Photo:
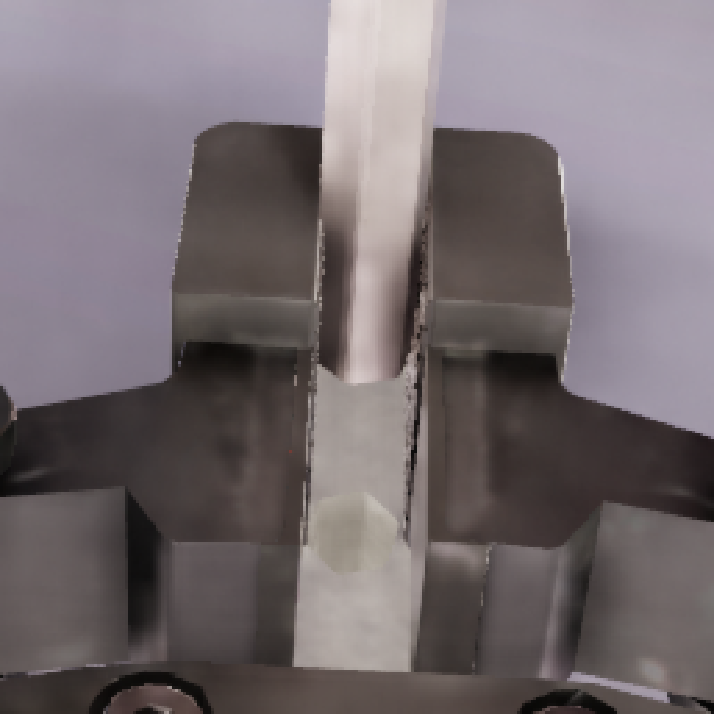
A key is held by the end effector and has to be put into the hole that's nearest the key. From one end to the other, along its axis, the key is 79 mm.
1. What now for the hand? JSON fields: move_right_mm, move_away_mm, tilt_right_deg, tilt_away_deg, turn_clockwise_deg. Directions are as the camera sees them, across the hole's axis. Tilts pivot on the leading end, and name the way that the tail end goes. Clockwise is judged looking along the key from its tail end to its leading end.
{"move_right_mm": 0.3, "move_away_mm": 3.9, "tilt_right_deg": 0, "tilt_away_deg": -16, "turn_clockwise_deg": 0}
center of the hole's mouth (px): (351, 532)
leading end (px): (361, 354)
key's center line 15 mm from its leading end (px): (376, 158)
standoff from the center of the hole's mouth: 34.1 mm
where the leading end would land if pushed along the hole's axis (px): (343, 579)
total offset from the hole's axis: 3.9 mm
